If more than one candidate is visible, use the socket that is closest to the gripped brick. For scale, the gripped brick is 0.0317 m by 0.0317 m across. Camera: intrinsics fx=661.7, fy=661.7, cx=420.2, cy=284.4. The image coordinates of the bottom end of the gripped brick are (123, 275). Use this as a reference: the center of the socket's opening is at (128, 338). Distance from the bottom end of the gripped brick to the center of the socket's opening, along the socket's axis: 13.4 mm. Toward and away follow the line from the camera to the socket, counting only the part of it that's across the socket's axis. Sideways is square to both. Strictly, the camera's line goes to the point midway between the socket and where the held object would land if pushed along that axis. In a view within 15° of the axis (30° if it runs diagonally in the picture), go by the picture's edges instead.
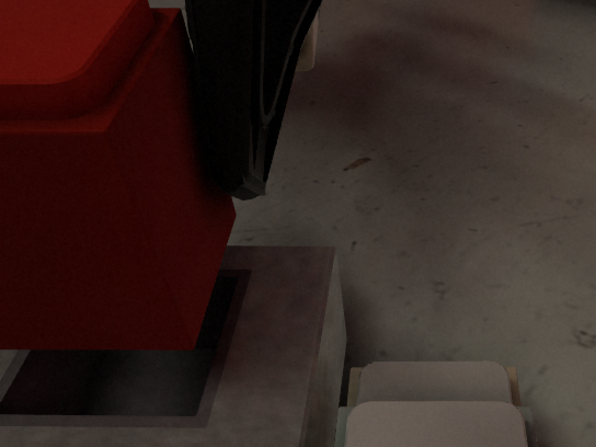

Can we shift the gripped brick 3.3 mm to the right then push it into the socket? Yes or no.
No. That move goes the wrong way. Move the gripped brick 3.3 mm to the left. Then slide it straight in.
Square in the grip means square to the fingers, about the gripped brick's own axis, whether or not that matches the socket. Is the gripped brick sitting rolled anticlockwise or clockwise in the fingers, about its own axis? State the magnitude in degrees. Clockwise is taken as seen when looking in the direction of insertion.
0°
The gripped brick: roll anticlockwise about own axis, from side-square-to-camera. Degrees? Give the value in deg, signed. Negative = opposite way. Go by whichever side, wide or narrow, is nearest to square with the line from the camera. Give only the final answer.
-33
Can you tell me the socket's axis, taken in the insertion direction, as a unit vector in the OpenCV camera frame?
[0.00, 0.72, 0.69]
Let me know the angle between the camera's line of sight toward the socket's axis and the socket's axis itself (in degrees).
47°
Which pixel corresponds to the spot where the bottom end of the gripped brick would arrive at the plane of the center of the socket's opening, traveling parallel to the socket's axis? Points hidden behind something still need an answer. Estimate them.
(146, 330)
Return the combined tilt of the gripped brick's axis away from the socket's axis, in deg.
2°
